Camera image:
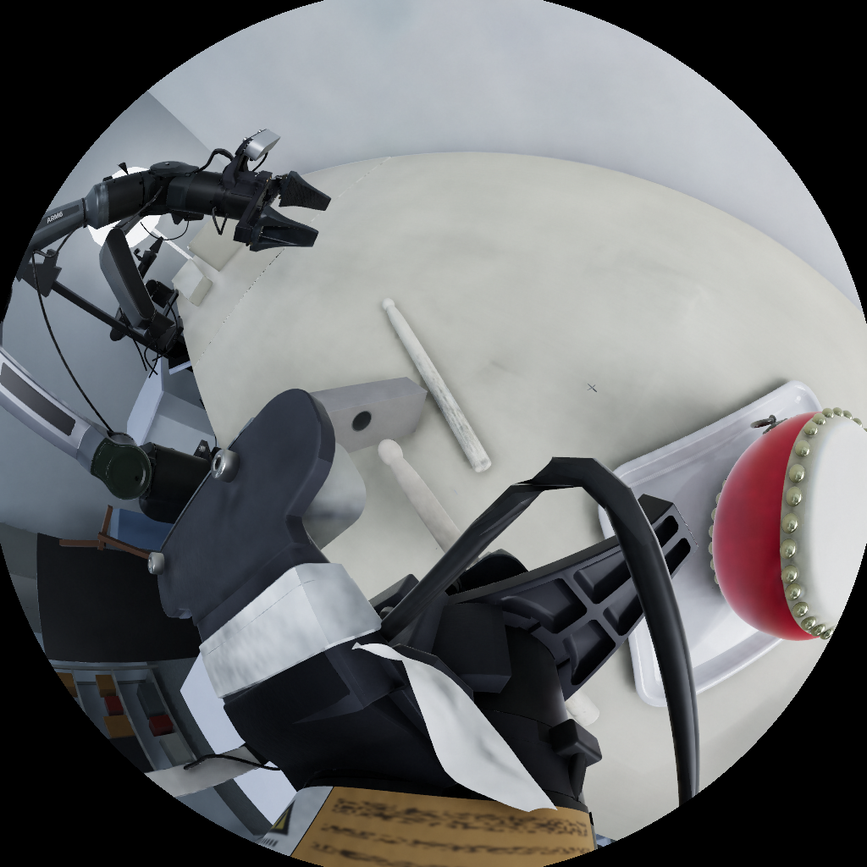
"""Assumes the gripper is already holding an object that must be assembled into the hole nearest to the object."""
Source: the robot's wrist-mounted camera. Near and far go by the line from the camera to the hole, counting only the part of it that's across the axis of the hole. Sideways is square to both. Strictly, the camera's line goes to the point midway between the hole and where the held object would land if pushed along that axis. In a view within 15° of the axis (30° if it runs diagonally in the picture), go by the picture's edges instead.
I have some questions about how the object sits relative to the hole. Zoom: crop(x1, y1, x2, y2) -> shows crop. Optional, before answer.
crop(330, 390, 450, 510)
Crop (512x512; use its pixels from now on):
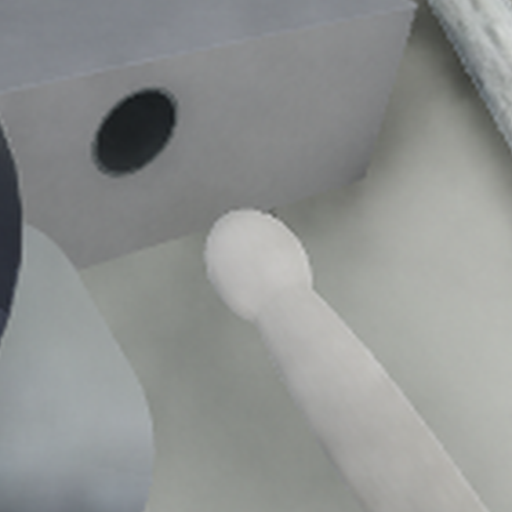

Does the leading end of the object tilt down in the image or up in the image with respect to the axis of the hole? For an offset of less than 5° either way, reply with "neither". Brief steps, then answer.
Leading end at x=226, y=219
30 mm back along its center line: x=328, y=372
If it were straight, that would be at x=353, y=337
The difference has a component of 42.5 px down in the image
At about 6.93 px/mm, that's 42.5 / 6.93 = 6.1 mm
Its tail end leans asin(6.1 / 30) = 12° that way, so its leading end points up in the image
So: up
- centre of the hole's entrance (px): x=135, y=132
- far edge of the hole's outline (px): x=157, y=152
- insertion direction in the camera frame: [-0.69, -0.55, 0.48]
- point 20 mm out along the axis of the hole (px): x=207, y=199
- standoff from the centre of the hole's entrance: 24.8 mm
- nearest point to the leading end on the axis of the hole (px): x=225, y=217
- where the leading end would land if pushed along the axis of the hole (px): x=136, y=134
